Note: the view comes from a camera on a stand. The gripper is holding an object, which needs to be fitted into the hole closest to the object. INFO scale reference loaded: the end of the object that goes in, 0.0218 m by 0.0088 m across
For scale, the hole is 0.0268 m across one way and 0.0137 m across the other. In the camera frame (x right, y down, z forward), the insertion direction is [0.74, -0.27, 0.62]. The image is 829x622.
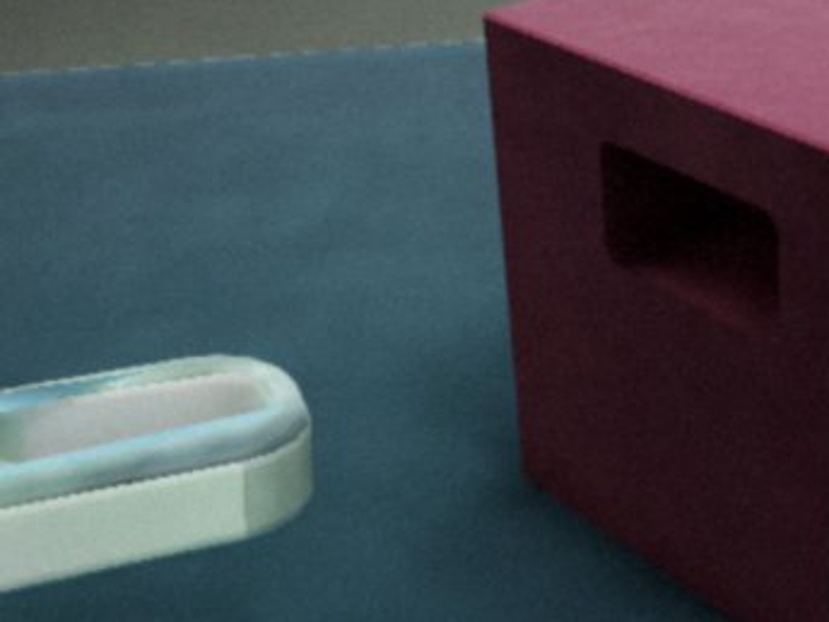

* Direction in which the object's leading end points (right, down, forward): [0.85, -0.11, 0.51]
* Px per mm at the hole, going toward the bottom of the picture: 10.3
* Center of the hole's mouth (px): (685, 238)
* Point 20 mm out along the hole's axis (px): (515, 305)
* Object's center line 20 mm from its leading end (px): (76, 469)
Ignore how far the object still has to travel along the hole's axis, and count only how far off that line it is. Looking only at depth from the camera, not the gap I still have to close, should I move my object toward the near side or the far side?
Toward the near side.
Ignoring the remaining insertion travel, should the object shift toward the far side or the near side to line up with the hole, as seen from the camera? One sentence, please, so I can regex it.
It should shift toward the near side.
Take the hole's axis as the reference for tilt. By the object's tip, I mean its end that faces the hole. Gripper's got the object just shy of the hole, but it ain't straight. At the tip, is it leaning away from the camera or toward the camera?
Toward
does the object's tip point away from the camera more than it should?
no
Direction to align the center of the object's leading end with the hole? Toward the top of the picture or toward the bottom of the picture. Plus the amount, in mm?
Up, 3.0 mm
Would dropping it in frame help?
No
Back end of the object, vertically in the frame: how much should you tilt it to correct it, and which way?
11°, down
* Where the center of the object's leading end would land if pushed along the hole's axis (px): (609, 301)
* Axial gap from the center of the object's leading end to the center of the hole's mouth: 35.5 mm
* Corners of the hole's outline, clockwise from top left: (598, 136), (777, 215), (780, 348), (606, 259)
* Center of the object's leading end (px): (303, 425)
